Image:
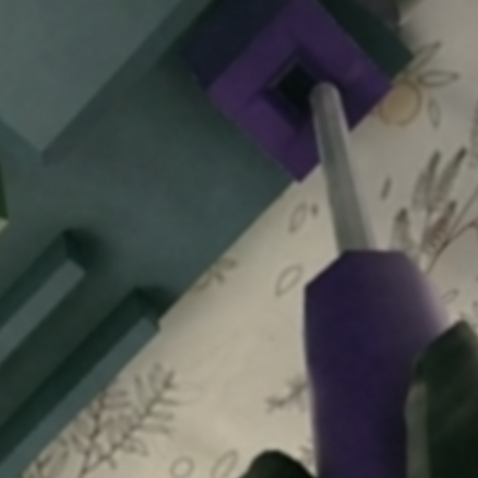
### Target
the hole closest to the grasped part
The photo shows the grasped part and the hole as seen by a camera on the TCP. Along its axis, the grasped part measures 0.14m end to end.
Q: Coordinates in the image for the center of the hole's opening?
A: (301,90)
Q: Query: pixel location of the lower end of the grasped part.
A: (323,93)
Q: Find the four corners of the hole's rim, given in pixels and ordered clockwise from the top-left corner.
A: (302,46), (342,88), (300,132), (259,91)
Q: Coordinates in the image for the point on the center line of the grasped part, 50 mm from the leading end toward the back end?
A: (345,197)
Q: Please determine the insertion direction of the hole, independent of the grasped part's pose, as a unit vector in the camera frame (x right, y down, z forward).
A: [-0.27, -0.47, 0.84]
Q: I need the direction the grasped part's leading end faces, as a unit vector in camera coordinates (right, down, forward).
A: [-0.09, -0.53, 0.84]
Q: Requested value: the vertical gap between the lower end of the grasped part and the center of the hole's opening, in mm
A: 1.8 mm
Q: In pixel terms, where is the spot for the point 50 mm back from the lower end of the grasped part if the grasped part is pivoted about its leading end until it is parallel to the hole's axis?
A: (409,176)
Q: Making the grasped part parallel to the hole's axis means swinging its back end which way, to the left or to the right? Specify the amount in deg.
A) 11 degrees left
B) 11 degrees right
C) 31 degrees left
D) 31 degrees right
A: B
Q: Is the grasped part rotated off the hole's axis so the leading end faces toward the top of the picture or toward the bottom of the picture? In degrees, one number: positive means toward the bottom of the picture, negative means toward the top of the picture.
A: -3
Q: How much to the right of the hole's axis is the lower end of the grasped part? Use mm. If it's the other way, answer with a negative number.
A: 3.8
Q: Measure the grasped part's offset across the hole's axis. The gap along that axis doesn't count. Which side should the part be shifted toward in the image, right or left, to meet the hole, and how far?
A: Left, 3.8 mm
